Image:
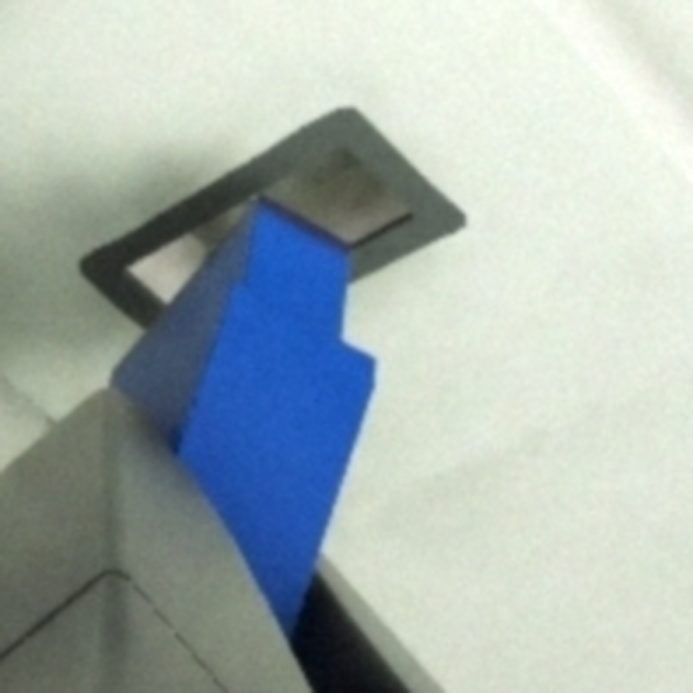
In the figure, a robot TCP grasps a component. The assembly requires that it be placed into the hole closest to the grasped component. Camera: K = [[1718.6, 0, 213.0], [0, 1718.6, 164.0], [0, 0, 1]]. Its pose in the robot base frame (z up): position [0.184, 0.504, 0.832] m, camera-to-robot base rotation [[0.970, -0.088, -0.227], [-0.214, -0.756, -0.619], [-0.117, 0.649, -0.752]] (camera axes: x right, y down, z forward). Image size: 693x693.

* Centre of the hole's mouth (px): (263, 245)
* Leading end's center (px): (226, 310)
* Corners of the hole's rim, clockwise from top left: (118, 271), (344, 143), (417, 217), (191, 336)
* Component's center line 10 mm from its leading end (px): (205, 426)
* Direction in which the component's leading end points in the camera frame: [0.13, -0.60, 0.79]
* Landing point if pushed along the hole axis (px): (238, 233)
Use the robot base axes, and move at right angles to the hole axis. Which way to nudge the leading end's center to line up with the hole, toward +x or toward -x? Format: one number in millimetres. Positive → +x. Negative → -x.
1
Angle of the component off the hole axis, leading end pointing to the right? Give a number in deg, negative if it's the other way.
1
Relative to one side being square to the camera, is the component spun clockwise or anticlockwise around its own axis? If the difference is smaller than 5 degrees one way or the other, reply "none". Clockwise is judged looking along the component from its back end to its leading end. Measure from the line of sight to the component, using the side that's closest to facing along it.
Clockwise
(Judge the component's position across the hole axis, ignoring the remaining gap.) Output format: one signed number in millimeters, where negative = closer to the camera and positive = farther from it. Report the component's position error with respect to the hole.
-1
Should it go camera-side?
No.
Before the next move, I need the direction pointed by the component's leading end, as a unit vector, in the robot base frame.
[0.00, -0.07, -1.00]
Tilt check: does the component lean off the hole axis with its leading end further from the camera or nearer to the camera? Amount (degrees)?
4 degrees further
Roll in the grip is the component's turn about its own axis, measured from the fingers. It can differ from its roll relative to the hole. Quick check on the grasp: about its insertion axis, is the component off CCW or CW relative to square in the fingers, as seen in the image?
CCW
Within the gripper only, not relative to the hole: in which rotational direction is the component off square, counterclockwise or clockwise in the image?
Counterclockwise
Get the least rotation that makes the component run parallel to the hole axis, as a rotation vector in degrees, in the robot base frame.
[4, 0, 0]
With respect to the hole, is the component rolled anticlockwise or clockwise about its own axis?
Anticlockwise
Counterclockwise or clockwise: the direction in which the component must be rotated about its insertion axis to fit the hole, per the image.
clockwise
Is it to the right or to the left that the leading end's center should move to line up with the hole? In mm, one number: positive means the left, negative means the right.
-2
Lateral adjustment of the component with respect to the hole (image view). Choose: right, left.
Right
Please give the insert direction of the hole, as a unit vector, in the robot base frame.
[0.00, 0.00, -1.00]
